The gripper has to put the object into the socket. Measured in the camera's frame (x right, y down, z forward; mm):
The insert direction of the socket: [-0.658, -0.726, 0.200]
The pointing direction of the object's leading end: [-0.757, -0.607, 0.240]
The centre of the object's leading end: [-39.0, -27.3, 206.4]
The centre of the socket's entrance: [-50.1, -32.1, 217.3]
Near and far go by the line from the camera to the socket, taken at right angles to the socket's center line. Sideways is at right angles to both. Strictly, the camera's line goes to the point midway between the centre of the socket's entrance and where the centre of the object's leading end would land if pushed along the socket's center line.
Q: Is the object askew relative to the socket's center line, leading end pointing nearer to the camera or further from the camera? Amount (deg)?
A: 3° further

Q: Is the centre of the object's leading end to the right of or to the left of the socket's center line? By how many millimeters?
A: 4.4 mm right

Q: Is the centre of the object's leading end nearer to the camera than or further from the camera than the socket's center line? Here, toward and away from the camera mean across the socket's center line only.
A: Nearer

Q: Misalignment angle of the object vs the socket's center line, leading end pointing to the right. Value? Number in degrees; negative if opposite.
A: -9
